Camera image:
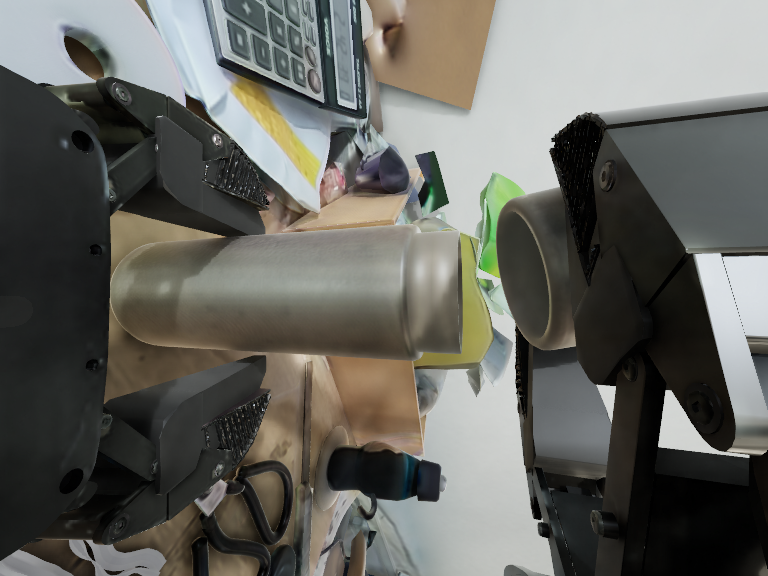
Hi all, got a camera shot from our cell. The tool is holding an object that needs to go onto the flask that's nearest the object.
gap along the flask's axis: 23 mm

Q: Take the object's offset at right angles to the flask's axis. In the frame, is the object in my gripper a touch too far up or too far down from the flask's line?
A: up

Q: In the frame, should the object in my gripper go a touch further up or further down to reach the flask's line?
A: down
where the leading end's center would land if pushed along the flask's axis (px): (460, 276)
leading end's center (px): (518, 275)
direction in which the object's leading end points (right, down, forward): [-0.97, 0.20, 0.12]

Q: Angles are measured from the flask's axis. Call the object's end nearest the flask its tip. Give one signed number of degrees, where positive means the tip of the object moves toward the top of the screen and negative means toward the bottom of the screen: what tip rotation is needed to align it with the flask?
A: 10

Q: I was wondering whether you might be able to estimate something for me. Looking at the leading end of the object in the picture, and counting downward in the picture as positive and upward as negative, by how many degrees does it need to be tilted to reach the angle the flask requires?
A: -10°

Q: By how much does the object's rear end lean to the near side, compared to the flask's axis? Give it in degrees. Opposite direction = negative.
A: -10

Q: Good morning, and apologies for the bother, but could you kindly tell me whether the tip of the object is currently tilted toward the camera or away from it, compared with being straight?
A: Toward
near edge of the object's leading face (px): (550, 268)
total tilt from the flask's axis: 14°
